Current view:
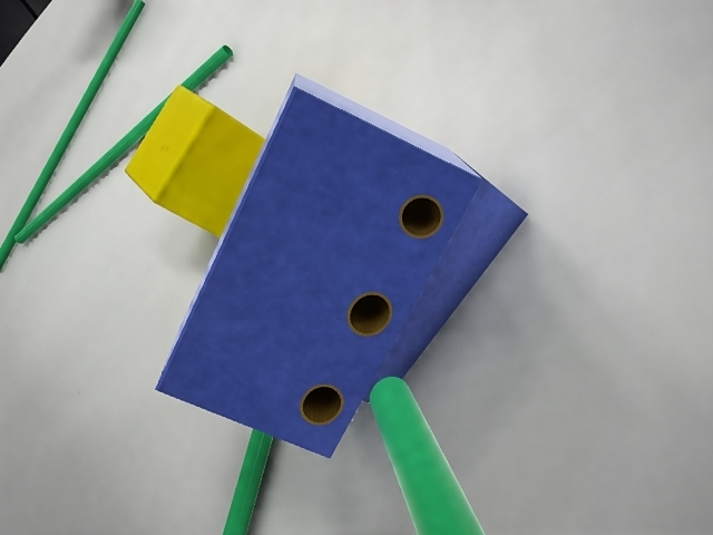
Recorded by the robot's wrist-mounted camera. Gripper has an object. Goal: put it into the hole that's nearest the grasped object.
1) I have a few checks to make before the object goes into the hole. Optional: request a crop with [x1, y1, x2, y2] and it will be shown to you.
[260, 250, 530, 520]
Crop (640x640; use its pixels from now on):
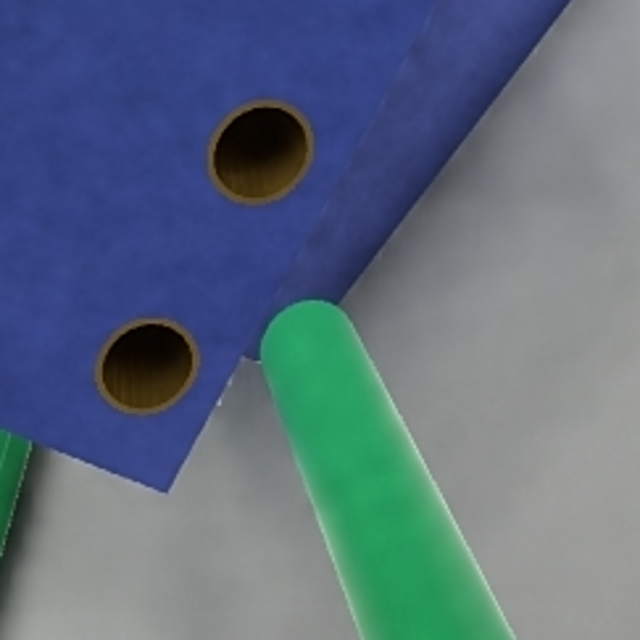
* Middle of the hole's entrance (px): [260, 152]
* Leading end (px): [307, 347]
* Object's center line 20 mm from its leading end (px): [348, 449]
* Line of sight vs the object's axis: 24°
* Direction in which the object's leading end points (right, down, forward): [-0.11, -0.21, 0.97]
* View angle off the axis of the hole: 22°
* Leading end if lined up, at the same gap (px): [295, 308]
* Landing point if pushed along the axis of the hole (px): [271, 186]

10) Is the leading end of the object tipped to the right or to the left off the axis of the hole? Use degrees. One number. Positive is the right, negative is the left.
-4

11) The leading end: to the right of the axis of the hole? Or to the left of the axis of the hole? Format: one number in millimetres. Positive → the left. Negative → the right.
-0.3

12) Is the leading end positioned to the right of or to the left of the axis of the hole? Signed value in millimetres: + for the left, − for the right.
-0.3

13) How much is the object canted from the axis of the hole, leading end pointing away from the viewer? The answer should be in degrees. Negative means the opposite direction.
+5

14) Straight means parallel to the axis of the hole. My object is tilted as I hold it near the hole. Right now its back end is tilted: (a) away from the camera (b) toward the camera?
b

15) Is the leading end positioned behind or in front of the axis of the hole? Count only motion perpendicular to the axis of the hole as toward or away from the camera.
Behind

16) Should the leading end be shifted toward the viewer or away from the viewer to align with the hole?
Toward
